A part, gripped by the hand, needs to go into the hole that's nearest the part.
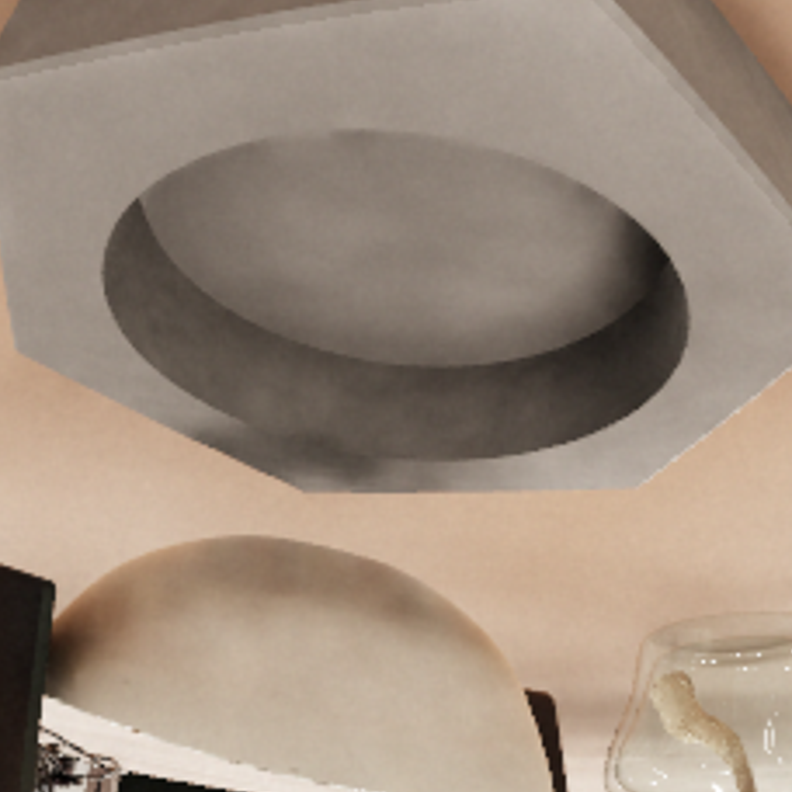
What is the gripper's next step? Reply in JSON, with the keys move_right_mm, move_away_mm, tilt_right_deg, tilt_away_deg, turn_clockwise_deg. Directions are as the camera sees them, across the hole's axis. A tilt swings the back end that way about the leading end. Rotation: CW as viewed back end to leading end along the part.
{"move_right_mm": 4.2, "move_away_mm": -27.6, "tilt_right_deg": 5, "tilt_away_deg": -11, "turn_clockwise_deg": 0}
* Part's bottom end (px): (324, 553)
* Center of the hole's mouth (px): (390, 337)
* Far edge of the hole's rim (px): (370, 456)
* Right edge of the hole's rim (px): (673, 374)
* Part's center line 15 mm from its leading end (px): (297, 669)
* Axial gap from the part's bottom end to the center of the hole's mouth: 16 mm
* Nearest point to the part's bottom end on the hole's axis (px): (373, 474)
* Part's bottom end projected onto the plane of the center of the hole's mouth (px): (341, 439)
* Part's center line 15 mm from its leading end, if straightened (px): (308, 669)
